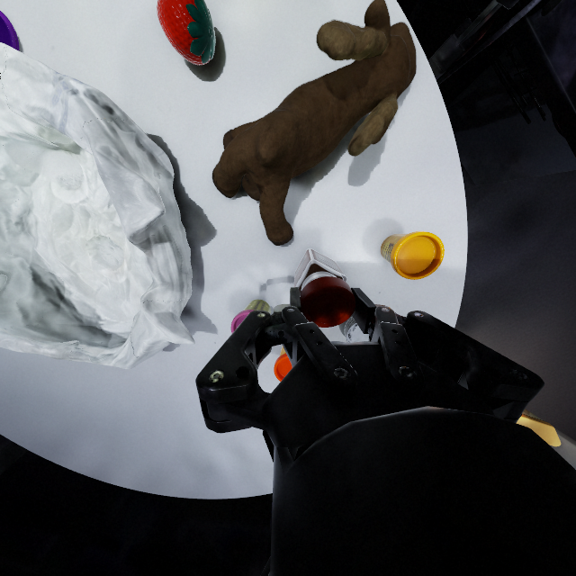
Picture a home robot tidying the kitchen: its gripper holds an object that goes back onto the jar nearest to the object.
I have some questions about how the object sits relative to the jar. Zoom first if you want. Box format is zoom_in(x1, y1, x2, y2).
zoom_in(280, 250, 380, 350)
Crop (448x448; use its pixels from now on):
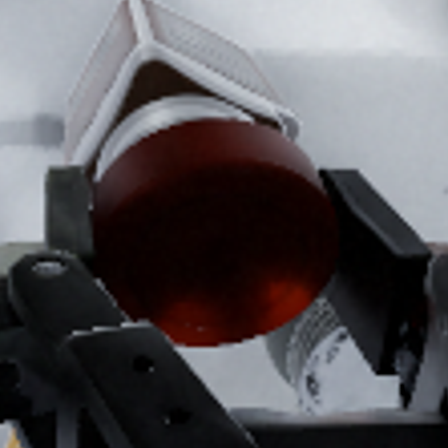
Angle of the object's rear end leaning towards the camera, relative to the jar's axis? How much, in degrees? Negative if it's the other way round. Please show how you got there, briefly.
Leading end at (203, 215)
10 mm back along its center line: (212, 250)
If it were straight, that would be at (209, 237)
The difference has a component of 14.2 px away from the camera
At about 5.07 px/mm, that's 14.2 / 5.07 = 2.8 mm
Its rear end leans asin(2.8 / 10) = 16° that way, so its leading end points towards the camera
So: -16
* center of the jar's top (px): (193, 209)
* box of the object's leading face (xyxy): [86, 117, 321, 299]
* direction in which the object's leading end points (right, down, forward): [-0.02, -0.59, 0.81]
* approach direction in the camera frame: [0.06, -0.34, 0.94]
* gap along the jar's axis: 7.7 mm
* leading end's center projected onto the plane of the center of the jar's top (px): (198, 200)
